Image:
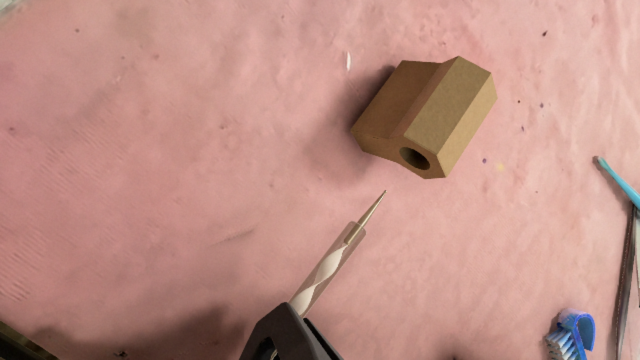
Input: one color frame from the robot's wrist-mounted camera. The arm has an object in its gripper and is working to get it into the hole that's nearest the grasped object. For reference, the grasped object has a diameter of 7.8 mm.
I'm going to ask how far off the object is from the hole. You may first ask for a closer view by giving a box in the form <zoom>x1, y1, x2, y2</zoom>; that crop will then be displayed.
<zoom>330, 120, 460, 250</zoom>
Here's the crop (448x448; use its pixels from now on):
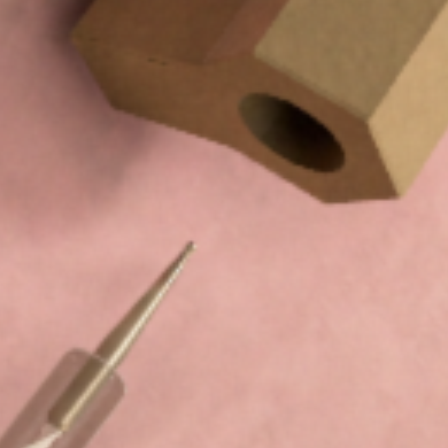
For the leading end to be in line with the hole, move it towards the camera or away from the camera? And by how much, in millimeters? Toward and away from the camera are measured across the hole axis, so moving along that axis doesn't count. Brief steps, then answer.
Leading end at [194, 243], hole at [291, 133]
Gap along the axis ≈ 15.1 mm
Pushed straight in, it lands at [267, 135]
Its miss has a component of 14.6 px away from the camera
Scale that way ≈ 3.88 px/mm
Offset = 14.6 / 3.88 = 3.8 mm
Answer: 3.8 mm towards
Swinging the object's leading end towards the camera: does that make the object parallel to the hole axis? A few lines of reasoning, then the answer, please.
Leading end at [194, 243]
20 mm back along its center line: [81, 391]
If it were straight, that would be at [91, 394]
The difference has a component of 4.0 px away from the camera
At about 2.3 px/mm, that's 4.0 / 2.3 = 1.7 mm
Its back end leans asin(1.7 / 20) = 5° that way, so its leading end points towards the camera
Answer: No
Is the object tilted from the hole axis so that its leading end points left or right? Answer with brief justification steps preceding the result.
Leading end at [194, 243]
20 mm back along its center line: [81, 391]
If it were straight, that would be at [91, 394]
The difference has a component of 9.9 px left
At about 9.7 px/mm, that's 9.9 / 9.7 = 1.0 mm
Its back end leans asin(1.0 / 20) = 3° that way, so its leading end points right
Answer: Right
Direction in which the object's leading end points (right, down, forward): [0.61, -0.77, 0.19]
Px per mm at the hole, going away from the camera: 4.0
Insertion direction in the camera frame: [0.57, -0.77, 0.28]
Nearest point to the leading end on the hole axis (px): [216, 243]
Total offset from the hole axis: 4.2 mm
